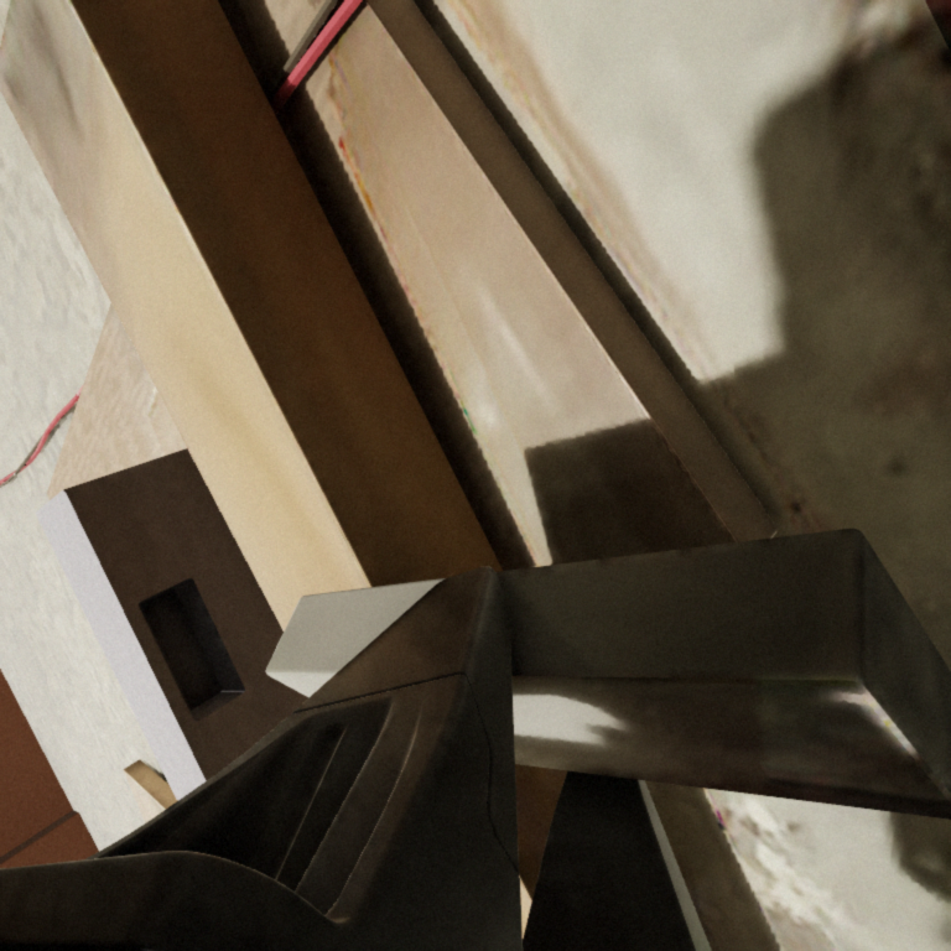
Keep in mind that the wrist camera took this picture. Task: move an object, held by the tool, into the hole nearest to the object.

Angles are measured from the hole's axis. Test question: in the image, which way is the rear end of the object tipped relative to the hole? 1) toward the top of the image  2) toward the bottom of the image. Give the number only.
2
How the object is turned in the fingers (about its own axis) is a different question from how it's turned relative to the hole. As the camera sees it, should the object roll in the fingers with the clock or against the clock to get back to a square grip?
with the clock
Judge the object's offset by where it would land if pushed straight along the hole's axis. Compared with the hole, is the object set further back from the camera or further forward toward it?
Further forward
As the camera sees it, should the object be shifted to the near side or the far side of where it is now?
the far side
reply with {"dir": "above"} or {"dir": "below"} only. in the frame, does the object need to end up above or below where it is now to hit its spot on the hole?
{"dir": "above"}
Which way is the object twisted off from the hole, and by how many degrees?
Counterclockwise, 34°
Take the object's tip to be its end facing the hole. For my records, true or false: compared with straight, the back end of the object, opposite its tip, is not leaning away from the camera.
False
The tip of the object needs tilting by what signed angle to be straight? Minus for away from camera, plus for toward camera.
-4°
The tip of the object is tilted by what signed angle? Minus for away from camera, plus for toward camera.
+4°
